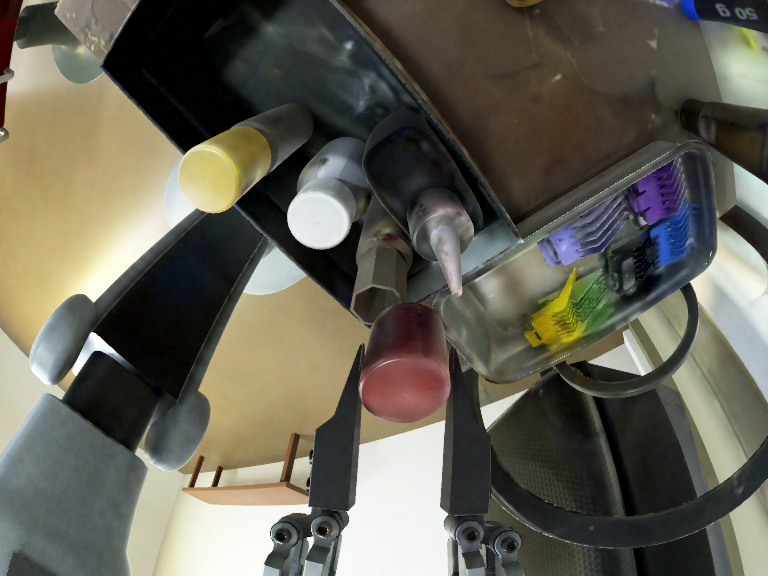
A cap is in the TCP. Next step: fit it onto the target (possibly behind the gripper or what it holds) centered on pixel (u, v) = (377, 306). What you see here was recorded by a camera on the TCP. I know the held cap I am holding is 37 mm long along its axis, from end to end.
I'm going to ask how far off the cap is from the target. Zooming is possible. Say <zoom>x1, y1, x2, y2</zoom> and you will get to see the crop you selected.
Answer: <zoom>330, 260, 550, 480</zoom>
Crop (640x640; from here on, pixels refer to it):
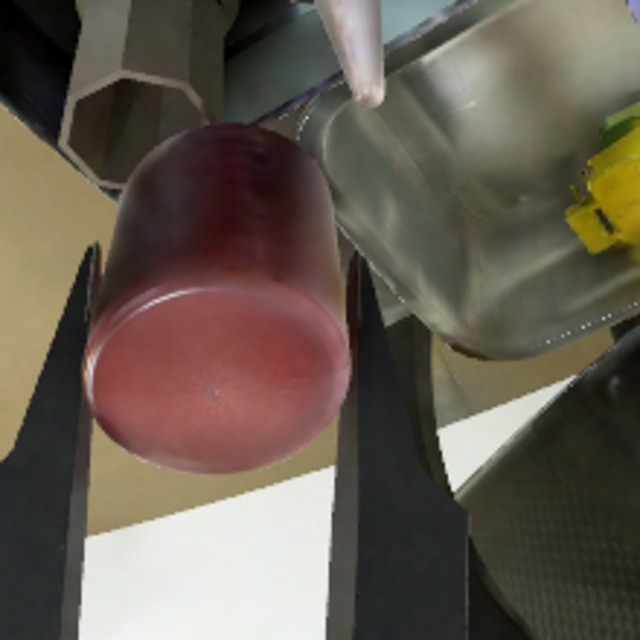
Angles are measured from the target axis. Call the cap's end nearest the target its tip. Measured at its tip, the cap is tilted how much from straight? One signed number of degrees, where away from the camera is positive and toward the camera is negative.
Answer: +13°
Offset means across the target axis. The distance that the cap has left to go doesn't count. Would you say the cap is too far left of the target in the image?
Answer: No
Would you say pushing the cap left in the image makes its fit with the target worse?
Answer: No
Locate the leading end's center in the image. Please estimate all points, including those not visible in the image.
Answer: (225, 218)
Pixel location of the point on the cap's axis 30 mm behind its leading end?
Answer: (224, 351)
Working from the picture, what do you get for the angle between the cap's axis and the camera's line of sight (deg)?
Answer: 32°
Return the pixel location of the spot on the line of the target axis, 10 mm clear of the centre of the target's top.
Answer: (134, 179)
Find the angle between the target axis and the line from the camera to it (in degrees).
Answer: 41°
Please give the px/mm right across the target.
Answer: 6.3
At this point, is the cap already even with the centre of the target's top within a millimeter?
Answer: No
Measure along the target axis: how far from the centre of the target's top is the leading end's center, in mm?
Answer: 18 mm
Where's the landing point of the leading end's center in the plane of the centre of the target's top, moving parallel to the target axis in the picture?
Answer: (226, 138)
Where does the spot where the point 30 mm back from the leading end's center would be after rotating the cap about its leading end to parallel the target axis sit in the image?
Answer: (223, 390)
